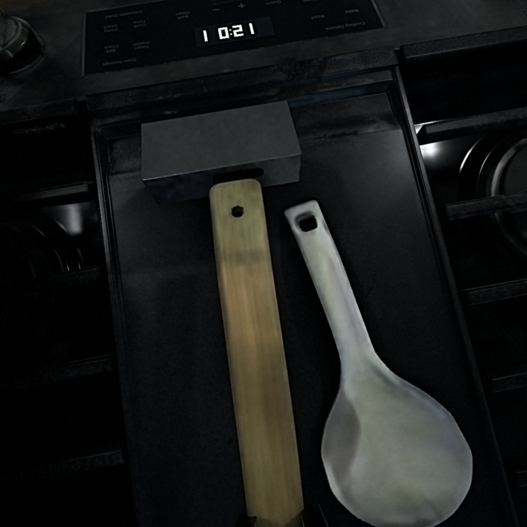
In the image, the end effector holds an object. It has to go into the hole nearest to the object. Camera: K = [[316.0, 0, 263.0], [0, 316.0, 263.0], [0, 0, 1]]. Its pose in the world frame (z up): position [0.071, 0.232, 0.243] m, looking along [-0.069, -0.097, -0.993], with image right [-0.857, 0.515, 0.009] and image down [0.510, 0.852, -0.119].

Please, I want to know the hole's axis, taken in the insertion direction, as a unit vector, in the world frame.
[-0.35, -0.89, -0.30]
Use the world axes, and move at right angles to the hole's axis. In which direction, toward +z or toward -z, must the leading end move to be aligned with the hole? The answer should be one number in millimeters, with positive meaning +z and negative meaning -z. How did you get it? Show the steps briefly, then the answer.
Move to the right ≈ 2.4 mm, along [-0.93, 0.37, -0.02]
Move away from the viewer ≈ 2.5 mm, along [0.13, 0.27, -0.95]
z: 2.4 × -0.02 + 2.5 × -0.95 = -2.4 mm
Answer: -2.4
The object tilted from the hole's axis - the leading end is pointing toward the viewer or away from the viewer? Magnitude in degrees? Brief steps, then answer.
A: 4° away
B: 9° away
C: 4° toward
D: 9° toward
If it were straight, the object would be seen about 51° from end-on
It's seen about 55° from end-on
Its back end leans 55 - 51 = 4° away from the viewer, so its leading end points toward the viewer
Answer: C
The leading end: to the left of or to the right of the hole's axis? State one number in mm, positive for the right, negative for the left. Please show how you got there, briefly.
Leading end at (234, 183), hole at (237, 175)
Gap along the axis ≈ 7.0 mm
Pushed straight in, it lands at (232, 173)
Its miss has a component of 4.6 px to the left
Scale that way ≈ 1.92 px/mm
Offset = 4.6 / 1.92 = 2.4 mm
Answer: -2.4
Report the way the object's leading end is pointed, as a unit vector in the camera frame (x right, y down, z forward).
[-0.15, -0.92, 0.35]
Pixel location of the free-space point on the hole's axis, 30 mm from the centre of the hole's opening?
(245, 224)
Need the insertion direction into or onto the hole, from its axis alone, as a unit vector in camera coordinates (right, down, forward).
[-0.16, -0.90, 0.41]
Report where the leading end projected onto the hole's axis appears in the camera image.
(239, 186)
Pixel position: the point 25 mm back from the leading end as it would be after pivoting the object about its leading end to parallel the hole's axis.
(240, 225)
